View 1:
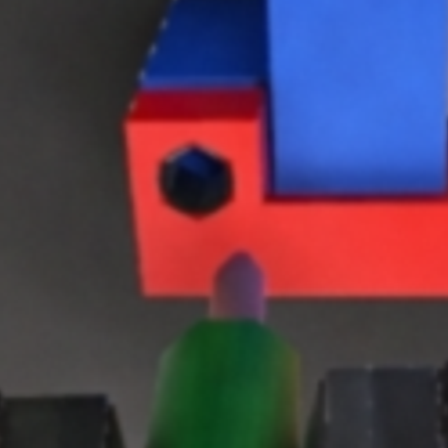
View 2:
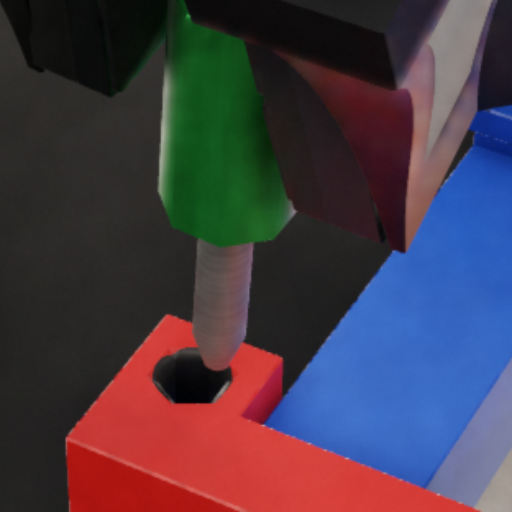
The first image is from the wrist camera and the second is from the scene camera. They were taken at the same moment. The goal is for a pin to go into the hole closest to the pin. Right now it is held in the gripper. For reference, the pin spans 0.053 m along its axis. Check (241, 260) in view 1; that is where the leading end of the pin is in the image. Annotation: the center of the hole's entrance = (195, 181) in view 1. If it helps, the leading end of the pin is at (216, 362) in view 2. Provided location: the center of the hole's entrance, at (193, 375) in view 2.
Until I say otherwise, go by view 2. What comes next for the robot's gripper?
Swing the pin's rear end 2.9 degrees left, pivoting on its leading end. Shift the pin 2.7 mm left and 8.0 mm to the far side. Then push it straight in.
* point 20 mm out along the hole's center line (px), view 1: (172, 260)
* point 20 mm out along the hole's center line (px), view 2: (192, 247)
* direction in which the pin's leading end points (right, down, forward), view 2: [-0.03, 0.76, 0.64]
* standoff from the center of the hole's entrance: 9.7 mm
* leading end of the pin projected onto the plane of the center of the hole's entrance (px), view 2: (216, 423)
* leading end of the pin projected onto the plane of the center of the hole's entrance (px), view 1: (249, 222)
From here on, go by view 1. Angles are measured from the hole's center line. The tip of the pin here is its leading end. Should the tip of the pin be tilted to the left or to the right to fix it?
The tip should be tilted to the right.
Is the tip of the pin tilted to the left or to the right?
The tip is tilted to the left.
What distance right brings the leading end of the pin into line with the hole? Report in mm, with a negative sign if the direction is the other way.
-7.5
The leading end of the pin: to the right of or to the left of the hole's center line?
right
